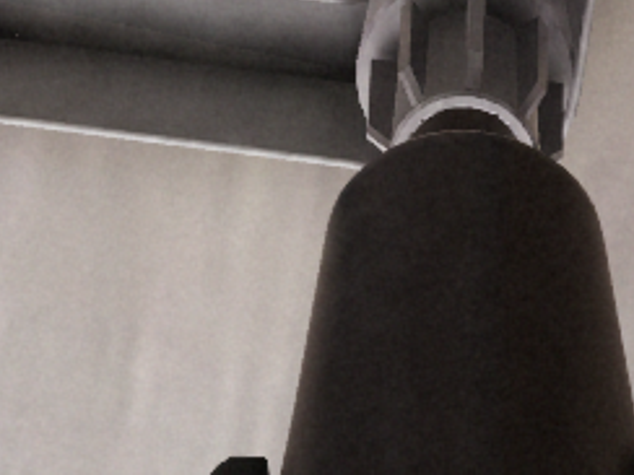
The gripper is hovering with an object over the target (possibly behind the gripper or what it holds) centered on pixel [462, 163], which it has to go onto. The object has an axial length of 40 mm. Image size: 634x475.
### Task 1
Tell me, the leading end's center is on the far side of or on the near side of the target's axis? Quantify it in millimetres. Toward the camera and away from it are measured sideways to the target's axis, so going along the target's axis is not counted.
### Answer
near side, 2 mm
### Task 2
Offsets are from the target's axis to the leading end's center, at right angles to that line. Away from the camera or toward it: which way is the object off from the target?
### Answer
toward
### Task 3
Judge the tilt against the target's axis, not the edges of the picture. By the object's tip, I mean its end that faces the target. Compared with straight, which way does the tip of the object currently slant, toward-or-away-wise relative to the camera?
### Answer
Toward the camera
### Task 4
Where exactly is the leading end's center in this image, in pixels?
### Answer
(464, 236)
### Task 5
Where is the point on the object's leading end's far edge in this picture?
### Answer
(462, 345)
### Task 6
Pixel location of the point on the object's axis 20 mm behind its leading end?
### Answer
(463, 428)
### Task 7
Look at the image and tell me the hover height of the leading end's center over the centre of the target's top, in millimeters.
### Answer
19 mm
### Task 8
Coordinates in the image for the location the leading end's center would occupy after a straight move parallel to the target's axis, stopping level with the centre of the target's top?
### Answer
(465, 142)
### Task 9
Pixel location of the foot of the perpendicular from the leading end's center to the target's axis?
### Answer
(460, 261)
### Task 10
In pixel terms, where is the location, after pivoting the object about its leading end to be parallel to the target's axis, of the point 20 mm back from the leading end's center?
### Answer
(462, 373)
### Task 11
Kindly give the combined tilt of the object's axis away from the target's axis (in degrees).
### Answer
13 degrees
